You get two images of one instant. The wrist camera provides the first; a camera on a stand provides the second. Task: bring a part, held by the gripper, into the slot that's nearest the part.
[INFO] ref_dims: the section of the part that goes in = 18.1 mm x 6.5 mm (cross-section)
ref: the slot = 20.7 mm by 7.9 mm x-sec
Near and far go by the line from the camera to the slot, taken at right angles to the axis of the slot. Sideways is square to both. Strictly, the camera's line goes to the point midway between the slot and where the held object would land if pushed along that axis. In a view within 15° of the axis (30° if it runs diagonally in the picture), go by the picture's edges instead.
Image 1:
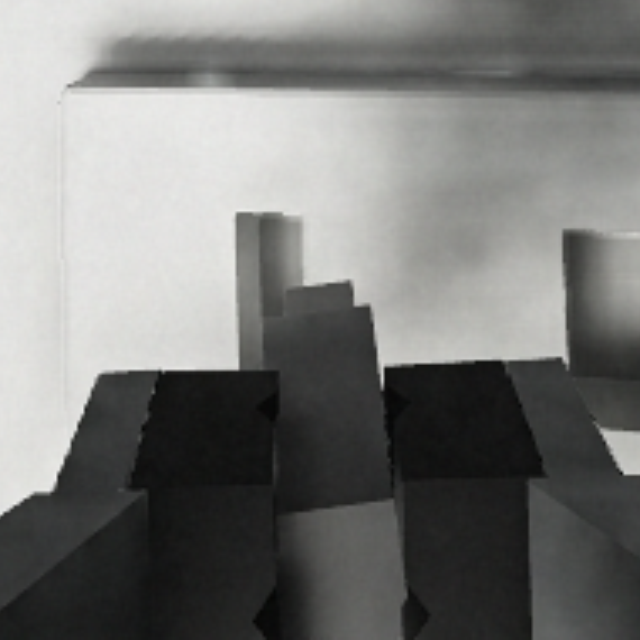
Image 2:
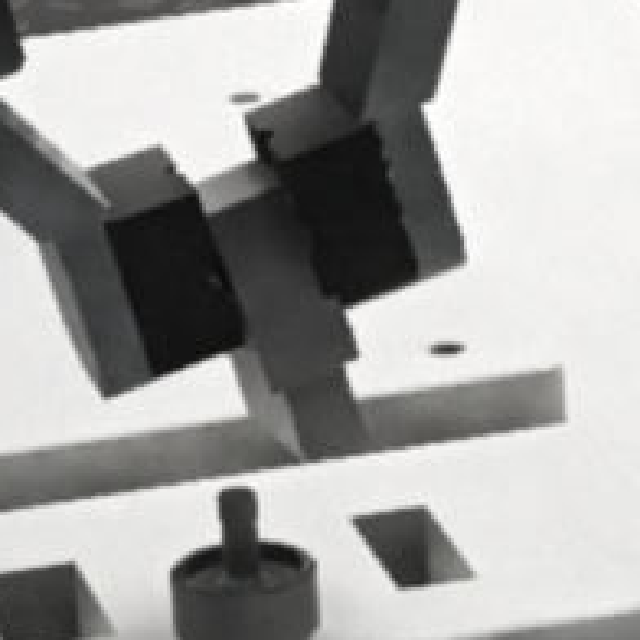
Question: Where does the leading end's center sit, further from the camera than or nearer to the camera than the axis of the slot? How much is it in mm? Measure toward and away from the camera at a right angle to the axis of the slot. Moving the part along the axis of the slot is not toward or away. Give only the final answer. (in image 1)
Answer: 4.2 mm nearer

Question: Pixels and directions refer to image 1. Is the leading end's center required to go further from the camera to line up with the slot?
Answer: Yes

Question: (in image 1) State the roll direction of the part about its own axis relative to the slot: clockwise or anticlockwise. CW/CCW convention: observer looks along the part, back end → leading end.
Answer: Anticlockwise

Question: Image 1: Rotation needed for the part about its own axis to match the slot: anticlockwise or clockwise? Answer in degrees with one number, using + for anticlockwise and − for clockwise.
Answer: -5.7

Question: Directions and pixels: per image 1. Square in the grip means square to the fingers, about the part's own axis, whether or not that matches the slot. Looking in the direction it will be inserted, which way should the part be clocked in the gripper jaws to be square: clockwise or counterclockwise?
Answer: Clockwise

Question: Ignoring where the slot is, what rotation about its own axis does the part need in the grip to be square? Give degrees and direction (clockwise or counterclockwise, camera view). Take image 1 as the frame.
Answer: 6.0° clockwise

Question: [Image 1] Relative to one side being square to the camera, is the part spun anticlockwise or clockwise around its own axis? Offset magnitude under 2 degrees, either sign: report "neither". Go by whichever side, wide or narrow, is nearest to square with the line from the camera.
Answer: Anticlockwise

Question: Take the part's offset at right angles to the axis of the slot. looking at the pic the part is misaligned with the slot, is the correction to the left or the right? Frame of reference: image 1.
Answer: to the left

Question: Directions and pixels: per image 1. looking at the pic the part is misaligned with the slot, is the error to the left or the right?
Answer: to the right

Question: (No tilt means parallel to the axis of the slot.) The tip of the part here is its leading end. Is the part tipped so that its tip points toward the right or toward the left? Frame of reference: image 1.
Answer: Its tip points toward the left.

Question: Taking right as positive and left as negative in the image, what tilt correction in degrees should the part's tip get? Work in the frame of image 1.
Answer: 11.5°
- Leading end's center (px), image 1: [331, 380]
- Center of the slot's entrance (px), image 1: [271, 308]
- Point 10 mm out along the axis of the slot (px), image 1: [246, 350]
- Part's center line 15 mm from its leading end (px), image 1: [335, 480]
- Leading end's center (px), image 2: [306, 425]
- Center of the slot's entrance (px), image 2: [412, 546]
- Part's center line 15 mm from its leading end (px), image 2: [262, 286]
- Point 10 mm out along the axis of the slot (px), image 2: [405, 451]
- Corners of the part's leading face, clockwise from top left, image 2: [247, 412], [307, 387], [367, 438], [306, 464]
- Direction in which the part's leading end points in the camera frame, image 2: [0.29, 0.88, 0.37]
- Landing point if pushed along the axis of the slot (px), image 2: [317, 560]
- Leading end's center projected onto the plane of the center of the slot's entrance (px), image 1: [355, 315]

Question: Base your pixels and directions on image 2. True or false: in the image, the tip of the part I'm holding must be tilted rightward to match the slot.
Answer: False

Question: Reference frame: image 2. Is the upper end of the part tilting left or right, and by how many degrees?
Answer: Left, 12.3 degrees
